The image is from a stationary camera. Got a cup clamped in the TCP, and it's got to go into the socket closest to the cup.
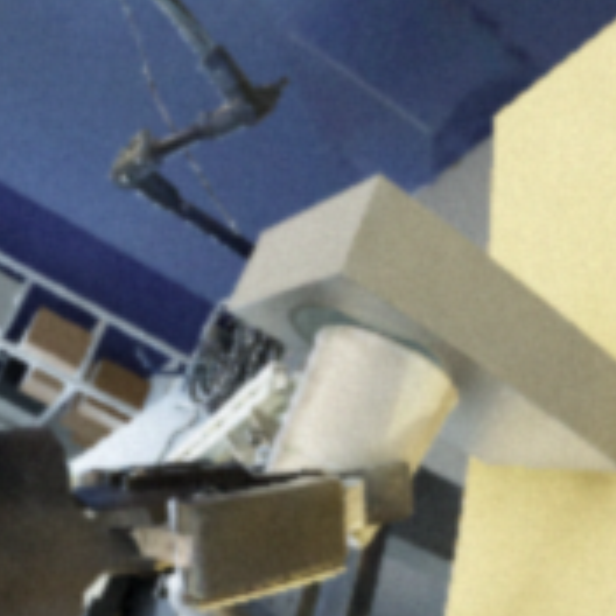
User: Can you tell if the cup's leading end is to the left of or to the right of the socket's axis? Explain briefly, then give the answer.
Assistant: Leading end at (386, 369), socket at (369, 348)
Gap along the axis ≈ 5.7 mm
Pushed straight in, it lands at (391, 357)
Its miss has a component of 23.6 px to the right
Scale that way ≈ 2.36 px/mm
Offset = 23.6 / 2.36 = 10.0 mm
Final answer: Right

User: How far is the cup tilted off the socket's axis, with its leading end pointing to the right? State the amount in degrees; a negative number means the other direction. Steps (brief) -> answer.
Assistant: Leading end at (386, 369)
30 mm back along its center line: (356, 431)
If it were straight, that would be at (361, 434)
The difference has a component of 5.8 px to the left
At about 2.43 px/mm, that's 5.8 / 2.43 = 2.4 mm
Its back end leans asin(2.4 / 30) = 5° that way, so its leading end points to the right
Final answer: 5
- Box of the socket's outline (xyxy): [295, 307, 444, 384]
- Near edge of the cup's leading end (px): (399, 340)
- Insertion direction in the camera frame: [0.41, -0.88, 0.24]
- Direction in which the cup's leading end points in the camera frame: [0.49, -0.83, 0.27]
